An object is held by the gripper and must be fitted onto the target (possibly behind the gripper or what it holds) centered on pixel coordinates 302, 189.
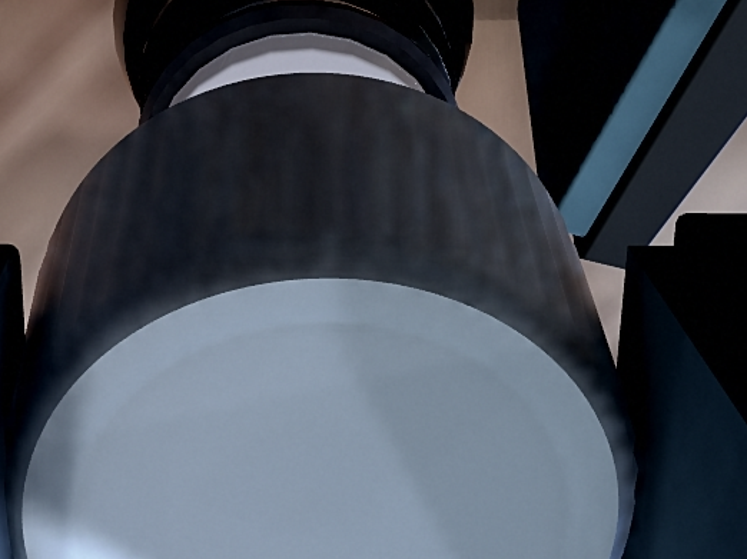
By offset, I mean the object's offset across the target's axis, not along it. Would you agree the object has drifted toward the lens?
No

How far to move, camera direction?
2 mm toward the camera.
